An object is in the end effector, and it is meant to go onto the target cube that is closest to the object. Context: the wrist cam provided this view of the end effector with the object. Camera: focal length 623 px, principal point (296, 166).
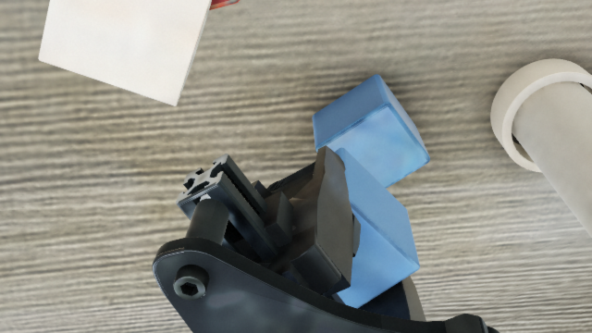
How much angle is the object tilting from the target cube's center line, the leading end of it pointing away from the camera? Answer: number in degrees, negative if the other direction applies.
-1.4
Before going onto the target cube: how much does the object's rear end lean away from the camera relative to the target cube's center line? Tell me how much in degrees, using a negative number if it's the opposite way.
1.4
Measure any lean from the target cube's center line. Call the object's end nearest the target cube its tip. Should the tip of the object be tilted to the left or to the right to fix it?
The tip should be tilted to the left.
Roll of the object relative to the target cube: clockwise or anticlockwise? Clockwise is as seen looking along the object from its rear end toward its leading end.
Anticlockwise
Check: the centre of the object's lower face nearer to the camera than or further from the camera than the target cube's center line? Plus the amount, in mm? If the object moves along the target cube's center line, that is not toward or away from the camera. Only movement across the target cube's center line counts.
Nearer, 6.5 mm
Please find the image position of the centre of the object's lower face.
(336, 206)
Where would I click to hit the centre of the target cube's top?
(373, 155)
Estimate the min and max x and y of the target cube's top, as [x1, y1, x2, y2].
[313, 99, 432, 206]
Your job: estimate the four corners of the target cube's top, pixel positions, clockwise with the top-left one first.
(313, 149), (388, 99), (432, 161), (359, 206)
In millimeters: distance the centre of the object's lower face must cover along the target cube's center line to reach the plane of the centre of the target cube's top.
38.0 mm
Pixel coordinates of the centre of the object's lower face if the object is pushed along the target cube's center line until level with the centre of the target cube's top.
(328, 148)
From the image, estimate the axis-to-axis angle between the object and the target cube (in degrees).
3.2°
